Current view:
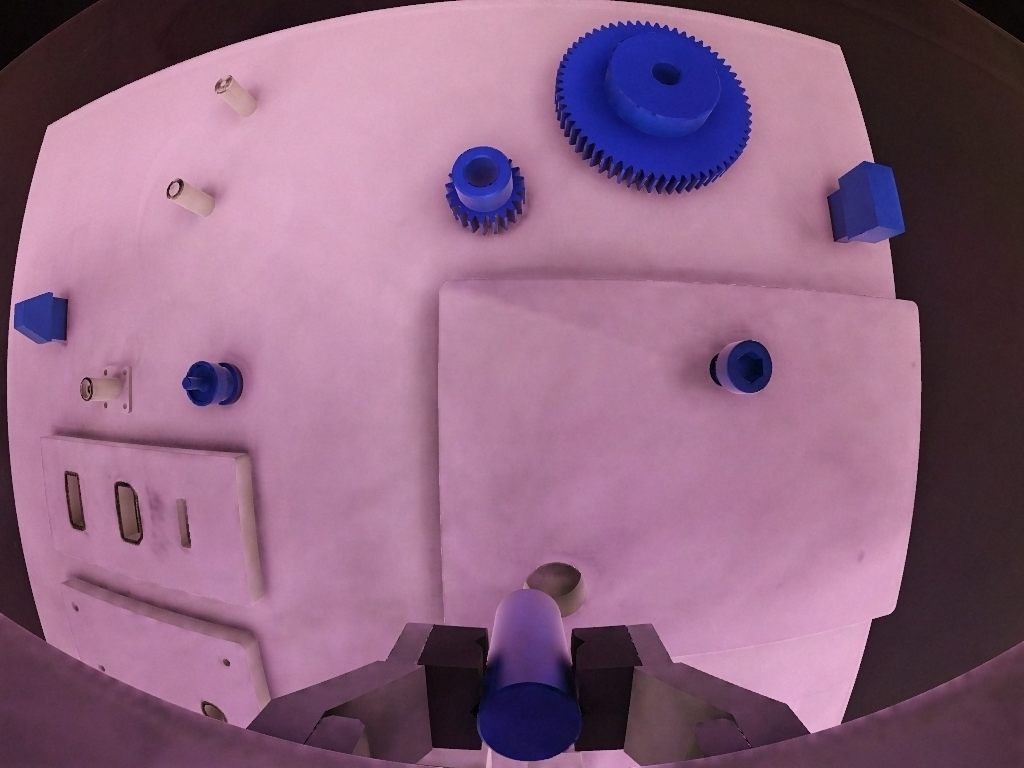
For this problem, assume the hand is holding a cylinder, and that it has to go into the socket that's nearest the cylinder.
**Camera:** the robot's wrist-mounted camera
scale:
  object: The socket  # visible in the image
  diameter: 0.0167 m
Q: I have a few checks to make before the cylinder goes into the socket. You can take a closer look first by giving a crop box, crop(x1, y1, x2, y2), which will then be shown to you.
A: crop(390, 468, 690, 768)
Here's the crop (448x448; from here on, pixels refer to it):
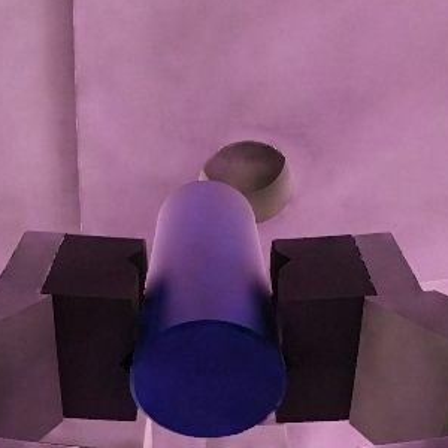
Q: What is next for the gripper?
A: Swing the cylinder's rear end 7 degrees away from the viewer, pivoting on its leading end. Shift the cylinder 7.2 mm to the right and 2.1 mm toward the viewer. Then guide it straight in.
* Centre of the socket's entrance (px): [246, 184]
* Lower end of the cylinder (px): [206, 223]
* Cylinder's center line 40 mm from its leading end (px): [206, 343]
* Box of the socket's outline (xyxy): [199, 141, 293, 224]
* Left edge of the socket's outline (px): [199, 187]
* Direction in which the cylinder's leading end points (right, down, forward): [0.03, 0.12, 0.99]
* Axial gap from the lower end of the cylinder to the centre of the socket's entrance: 10.7 mm
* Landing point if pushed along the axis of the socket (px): [206, 196]
